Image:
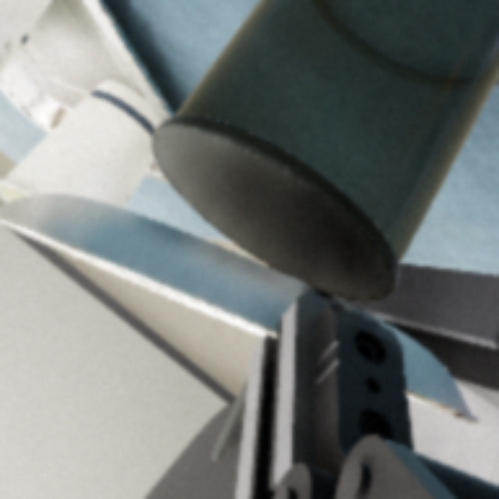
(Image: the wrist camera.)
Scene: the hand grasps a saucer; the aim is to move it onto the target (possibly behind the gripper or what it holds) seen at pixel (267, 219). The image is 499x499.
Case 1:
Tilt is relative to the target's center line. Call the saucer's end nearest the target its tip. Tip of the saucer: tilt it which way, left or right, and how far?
10° to the right

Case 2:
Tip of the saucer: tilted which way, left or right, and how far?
10° to the left

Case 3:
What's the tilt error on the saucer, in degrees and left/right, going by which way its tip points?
10° left

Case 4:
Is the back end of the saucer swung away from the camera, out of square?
Yes

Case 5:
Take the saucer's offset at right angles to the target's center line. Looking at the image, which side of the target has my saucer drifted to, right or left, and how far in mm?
Right, 3.1 mm

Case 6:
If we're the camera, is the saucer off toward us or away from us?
toward us
